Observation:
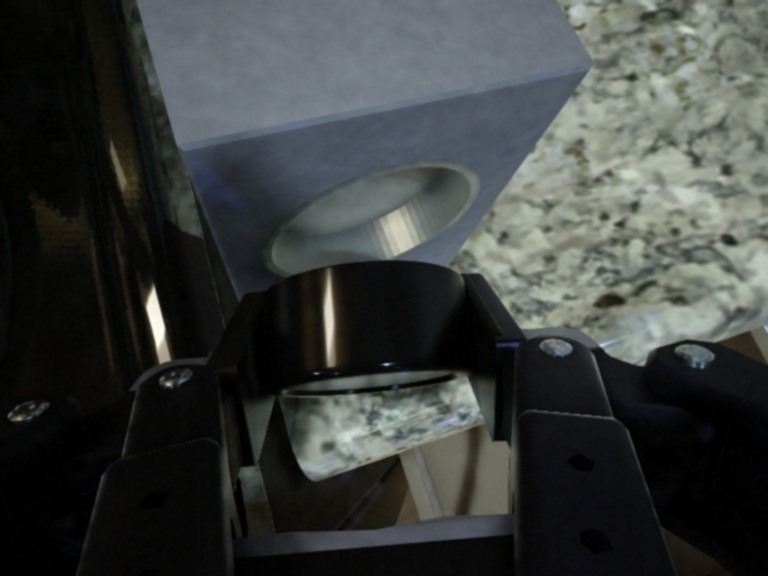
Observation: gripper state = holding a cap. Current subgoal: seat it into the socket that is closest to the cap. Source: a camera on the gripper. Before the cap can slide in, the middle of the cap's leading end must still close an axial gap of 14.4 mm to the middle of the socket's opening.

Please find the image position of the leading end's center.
(364, 293)
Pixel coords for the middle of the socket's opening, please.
(373, 229)
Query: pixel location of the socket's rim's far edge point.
(383, 261)
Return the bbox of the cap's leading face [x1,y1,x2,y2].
[263, 259, 463, 317]
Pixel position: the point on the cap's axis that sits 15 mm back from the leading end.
(370, 357)
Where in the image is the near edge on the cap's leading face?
(348, 261)
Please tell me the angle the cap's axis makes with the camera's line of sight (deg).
74
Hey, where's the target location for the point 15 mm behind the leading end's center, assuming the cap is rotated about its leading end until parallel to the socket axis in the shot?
(387, 353)
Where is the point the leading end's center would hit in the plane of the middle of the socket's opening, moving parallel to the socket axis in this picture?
(344, 239)
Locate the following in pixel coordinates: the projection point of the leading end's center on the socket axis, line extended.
(394, 282)
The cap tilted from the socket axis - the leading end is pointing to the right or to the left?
Right
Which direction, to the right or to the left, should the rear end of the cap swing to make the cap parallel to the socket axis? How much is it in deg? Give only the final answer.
15 degrees right
